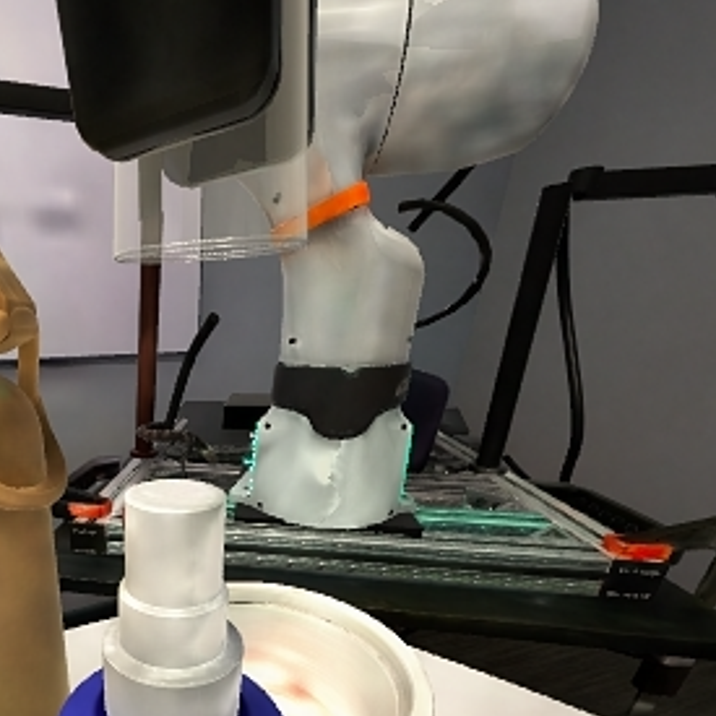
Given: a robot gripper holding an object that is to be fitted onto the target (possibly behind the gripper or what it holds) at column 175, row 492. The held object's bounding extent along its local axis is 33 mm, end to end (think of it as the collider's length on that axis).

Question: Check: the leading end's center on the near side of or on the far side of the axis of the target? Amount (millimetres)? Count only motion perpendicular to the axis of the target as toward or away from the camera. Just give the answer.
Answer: Far side, 2.7 mm
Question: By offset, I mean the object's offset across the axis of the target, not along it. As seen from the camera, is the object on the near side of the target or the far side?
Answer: far
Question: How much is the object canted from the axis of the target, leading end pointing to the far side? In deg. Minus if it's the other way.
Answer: 3.9
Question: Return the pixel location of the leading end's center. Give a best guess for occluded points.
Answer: (207, 255)
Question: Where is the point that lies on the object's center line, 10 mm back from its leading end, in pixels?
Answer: (208, 167)
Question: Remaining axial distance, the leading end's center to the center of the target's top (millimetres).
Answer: 34.8 mm
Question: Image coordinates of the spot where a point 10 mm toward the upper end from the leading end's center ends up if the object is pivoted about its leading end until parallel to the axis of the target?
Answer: (210, 169)
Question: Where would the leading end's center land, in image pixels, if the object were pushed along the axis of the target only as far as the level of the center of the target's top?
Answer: (199, 488)
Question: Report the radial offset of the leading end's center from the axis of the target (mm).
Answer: 5.1 mm
